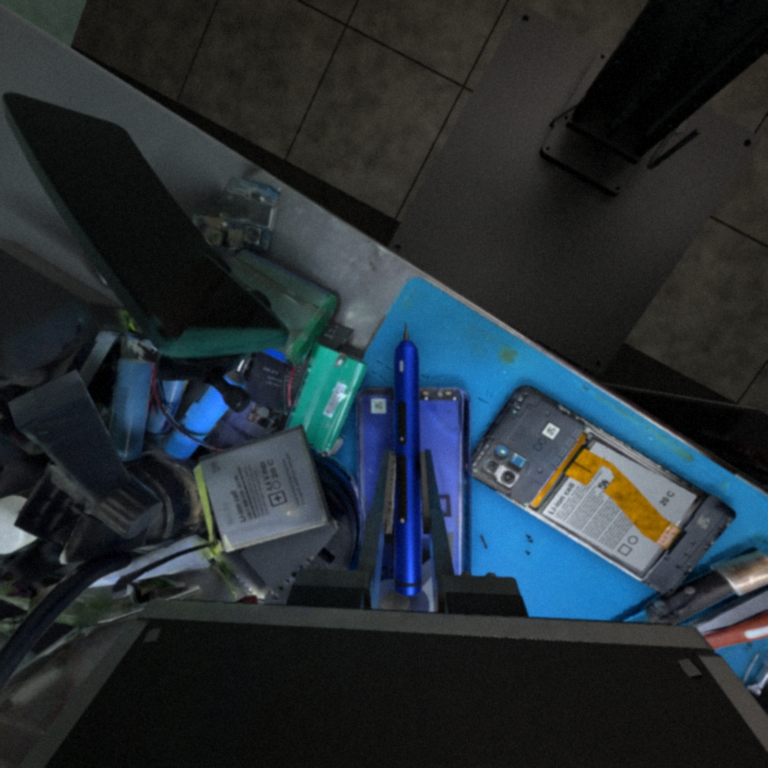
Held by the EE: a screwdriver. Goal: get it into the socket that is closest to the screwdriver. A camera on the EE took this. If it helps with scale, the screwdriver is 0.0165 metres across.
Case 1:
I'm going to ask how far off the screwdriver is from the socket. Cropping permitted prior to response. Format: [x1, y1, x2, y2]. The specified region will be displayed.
[330, 470, 500, 640]
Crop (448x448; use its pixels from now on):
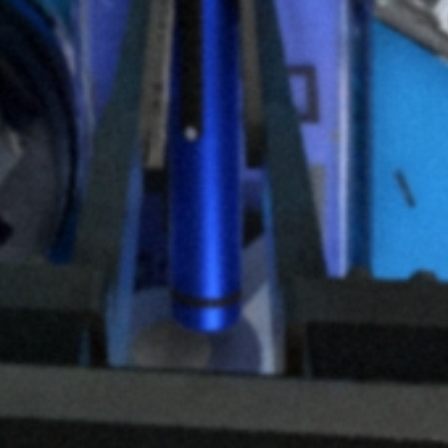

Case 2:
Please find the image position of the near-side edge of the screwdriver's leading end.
(207, 337)

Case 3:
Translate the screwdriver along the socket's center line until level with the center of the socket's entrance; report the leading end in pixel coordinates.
(206, 335)

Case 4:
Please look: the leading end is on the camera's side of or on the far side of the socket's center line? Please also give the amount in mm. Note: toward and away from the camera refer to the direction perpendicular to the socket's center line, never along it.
Far side, 4 mm

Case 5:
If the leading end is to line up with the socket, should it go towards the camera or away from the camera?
Towards

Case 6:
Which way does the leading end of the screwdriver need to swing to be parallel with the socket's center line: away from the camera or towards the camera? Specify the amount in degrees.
Away, 13°

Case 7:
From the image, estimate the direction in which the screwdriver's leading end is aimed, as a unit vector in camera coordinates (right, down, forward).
[0.00, 0.99, -0.12]

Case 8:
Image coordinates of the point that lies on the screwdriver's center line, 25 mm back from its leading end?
(205, 201)

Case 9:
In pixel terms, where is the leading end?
(206, 318)

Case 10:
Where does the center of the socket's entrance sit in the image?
(171, 348)

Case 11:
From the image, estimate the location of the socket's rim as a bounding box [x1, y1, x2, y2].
[132, 319, 210, 379]

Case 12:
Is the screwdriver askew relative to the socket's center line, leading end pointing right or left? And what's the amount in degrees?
Left, 1°

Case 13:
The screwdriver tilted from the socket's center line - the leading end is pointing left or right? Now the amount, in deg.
Left, 1°
